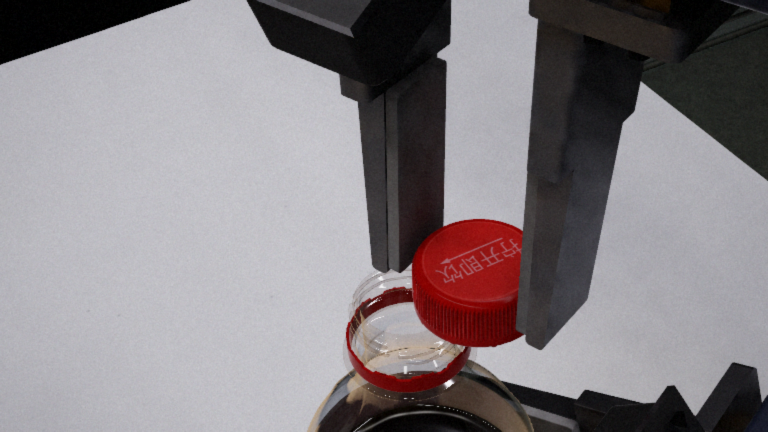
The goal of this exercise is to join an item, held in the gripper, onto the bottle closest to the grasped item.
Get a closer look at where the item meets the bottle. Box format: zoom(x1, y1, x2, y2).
zoom(330, 42, 720, 432)
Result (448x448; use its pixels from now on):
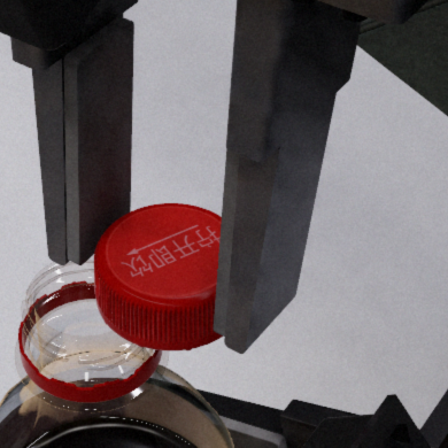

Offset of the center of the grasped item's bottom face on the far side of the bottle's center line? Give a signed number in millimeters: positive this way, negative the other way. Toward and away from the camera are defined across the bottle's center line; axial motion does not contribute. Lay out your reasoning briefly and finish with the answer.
Bottom at [171, 295], bottle at [86, 295]
Gap along the axis ≈ 4.8 mm
Pushed straight on, it lands at [171, 312]
Its miss has a component of 21.7 px closer to the camera
Scale that way ≈ 3.62 px/mm
Offset = 21.7 / 3.62 = 6.0 mm
Answer: -6.0

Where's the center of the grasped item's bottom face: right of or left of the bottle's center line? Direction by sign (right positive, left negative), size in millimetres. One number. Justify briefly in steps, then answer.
Bottom at [171, 295], bottle at [86, 295]
Gap along the axis ≈ 4.8 mm
Pushed straight on, it lands at [171, 312]
Its miss has a component of 83.9 px right
Scale that way ≈ 4.98 px/mm
Offset = 83.9 / 4.98 = 16.8 mm
Answer: 16.8

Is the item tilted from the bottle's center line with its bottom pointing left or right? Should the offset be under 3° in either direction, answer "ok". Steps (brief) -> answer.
Bottom at [171, 295]
10 mm back along its center line: [170, 259]
If it were straight, that would be at [170, 259]
The difference has a component of 0.5 px right
At about 5.22 px/mm, that's 0.5 / 5.22 = 0.1 mm
Its top leans asin(0.1 / 10) = 1° that way, so its bottom points left
Answer: ok

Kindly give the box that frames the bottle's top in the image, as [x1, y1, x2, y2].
[25, 252, 148, 341]

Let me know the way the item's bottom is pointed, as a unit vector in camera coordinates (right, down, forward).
[0.06, 0.74, 0.67]
